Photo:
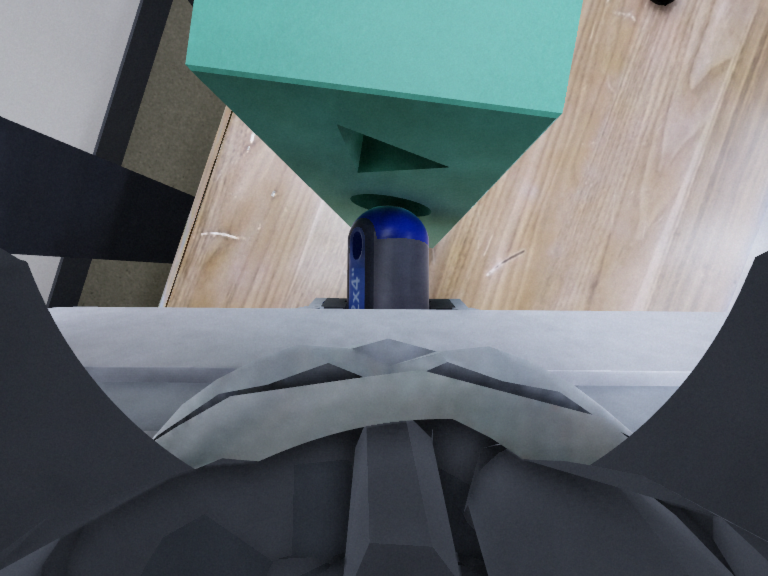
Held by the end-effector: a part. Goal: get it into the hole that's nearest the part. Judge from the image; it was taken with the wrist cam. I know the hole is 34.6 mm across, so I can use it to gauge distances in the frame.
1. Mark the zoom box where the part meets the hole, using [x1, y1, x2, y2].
[300, 160, 460, 320]
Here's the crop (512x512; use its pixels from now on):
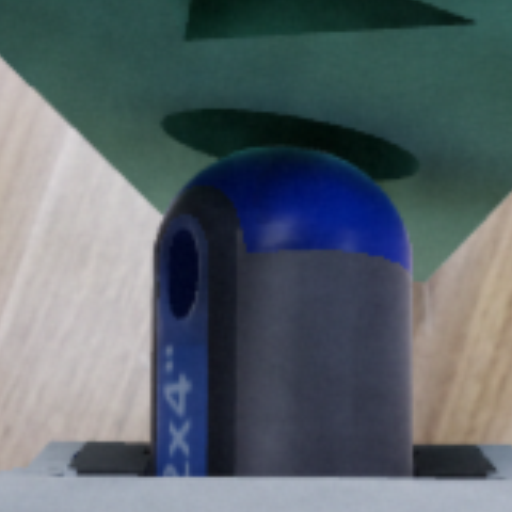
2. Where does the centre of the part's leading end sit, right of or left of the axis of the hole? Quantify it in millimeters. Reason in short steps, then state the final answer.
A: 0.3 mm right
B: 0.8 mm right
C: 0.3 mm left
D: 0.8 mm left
Leading end at [283, 159], hole at [290, 148]
Gap along the axis ≈ 1.6 mm
Pushed straight in, it lands at [285, 146]
Its miss has a component of 5.8 px left
Scale that way ≈ 7.56 px/mm
Offset = 5.8 / 7.56 = 0.8 mm
=> D
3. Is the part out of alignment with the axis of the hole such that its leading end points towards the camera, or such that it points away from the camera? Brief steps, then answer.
If it were straight, the part would be seen about 78° from end-on
It's seen about 71° from end-on
Its rear end leans 78 - 71 = 7° towards the camera, so its leading end points away from the camera
=> Away
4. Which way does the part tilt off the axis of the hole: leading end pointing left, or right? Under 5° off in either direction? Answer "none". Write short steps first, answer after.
Leading end at [283, 159]
30 mm back along its center line: [281, 384]
If it were straight, that would be at [246, 383]
The difference has a component of 34.6 px right
At about 7.62 px/mm, that's 34.6 / 7.62 = 4.5 mm
Its rear end leans asin(4.5 / 30) = 9° that way, so its leading end points left
=> Left
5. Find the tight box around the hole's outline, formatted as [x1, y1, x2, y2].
[161, 108, 419, 181]
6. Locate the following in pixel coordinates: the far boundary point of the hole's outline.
[286, 174]
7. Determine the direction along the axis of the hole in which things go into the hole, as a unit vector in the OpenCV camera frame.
[0.16, -0.99, -0.04]
